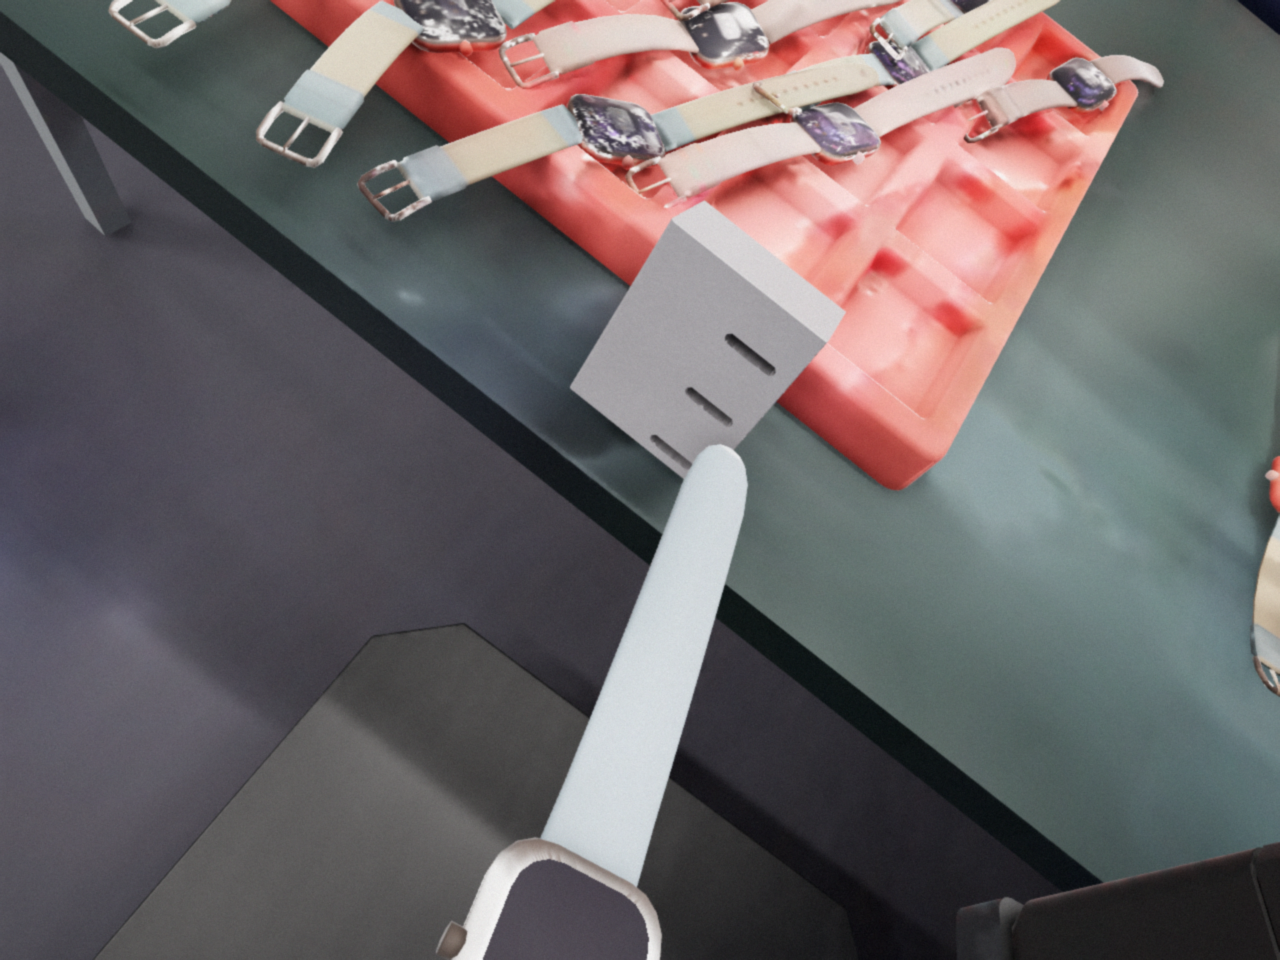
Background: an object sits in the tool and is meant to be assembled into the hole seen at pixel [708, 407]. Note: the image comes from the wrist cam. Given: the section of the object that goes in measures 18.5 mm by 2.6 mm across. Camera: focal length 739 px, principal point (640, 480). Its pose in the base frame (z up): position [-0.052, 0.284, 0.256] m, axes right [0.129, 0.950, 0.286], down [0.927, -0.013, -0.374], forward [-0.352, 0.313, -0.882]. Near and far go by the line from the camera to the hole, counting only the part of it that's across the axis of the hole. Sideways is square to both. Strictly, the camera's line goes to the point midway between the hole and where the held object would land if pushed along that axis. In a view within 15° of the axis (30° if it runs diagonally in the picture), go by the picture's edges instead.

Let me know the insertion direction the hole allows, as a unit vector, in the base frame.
[-0.67, 0.63, -0.40]
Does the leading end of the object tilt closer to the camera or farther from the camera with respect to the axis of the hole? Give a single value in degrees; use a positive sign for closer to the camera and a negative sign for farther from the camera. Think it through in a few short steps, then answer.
Leading end at (728, 450)
50 mm back along its center line: (693, 561)
If it were straight, that would be at (671, 534)
The difference has a component of 10.9 px farther from the camera
At about 2.86 px/mm, that's 10.9 / 2.86 = 3.8 mm
Its tail end leans asin(3.8 / 50) = 4° that way, so its leading end points closer to the camera
Answer: 4
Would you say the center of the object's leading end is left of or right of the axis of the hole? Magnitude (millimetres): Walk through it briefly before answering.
Leading end at (728, 450), hole at (708, 407)
Gap along the axis ≈ 16.7 mm
Pushed straight in, it lands at (743, 428)
Its miss has a component of 40.7 px right
Scale that way ≈ 2.97 px/mm
Offset = 40.7 / 2.97 = 13.7 mm
Answer: 13.7 mm right
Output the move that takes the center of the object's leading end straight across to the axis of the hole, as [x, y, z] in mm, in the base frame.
[-8.7, -10.5, -2.0]
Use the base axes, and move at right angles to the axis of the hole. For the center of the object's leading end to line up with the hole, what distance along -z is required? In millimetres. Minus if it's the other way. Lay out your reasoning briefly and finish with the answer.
Move right ≈ -13.7 mm, along [0.67, 0.74, 0.04]
Move farther from the camera ≈ 1.5 mm, along [0.32, -0.24, -0.92]
z: -13.7 × 0.04 + 1.5 × -0.92 = -1.9 mm
Answer: 1.9
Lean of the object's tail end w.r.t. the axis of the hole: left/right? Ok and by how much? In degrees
10° right
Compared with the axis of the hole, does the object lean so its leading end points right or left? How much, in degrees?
10° left
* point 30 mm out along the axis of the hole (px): (676, 446)
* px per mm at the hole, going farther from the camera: 2.6
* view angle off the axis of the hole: 31°
